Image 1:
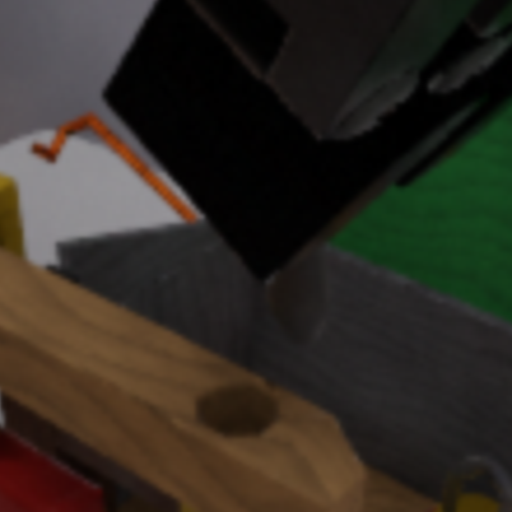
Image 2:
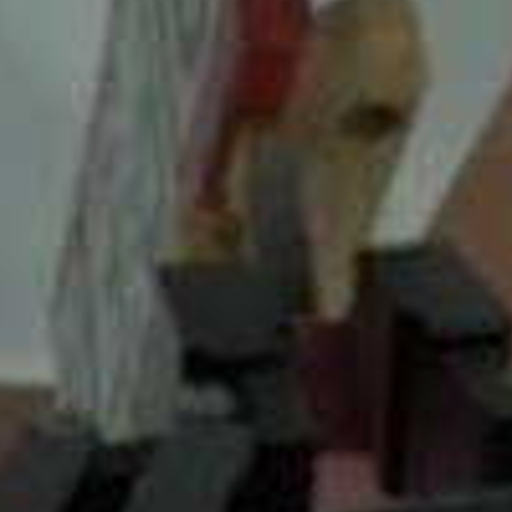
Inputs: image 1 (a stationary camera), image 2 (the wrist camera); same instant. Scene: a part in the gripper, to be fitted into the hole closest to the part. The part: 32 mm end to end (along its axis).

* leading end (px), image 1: [304, 340]
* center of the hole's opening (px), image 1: [238, 408]
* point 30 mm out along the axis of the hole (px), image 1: [235, 46]
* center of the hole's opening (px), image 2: [369, 121]
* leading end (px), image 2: [265, 141]
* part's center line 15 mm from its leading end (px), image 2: [288, 299]
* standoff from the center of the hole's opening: 1 mm
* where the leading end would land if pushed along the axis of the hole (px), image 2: [264, 129]
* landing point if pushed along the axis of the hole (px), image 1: [304, 353]
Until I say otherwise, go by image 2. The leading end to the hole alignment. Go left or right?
right
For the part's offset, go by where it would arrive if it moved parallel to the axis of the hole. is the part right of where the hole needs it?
no
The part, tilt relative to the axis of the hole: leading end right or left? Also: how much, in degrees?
0°
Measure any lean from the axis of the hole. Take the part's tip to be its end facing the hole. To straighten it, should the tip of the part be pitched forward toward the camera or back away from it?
The tip should be pitched back away from the camera.
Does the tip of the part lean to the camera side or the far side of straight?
It leans to the camera side, by 9°.
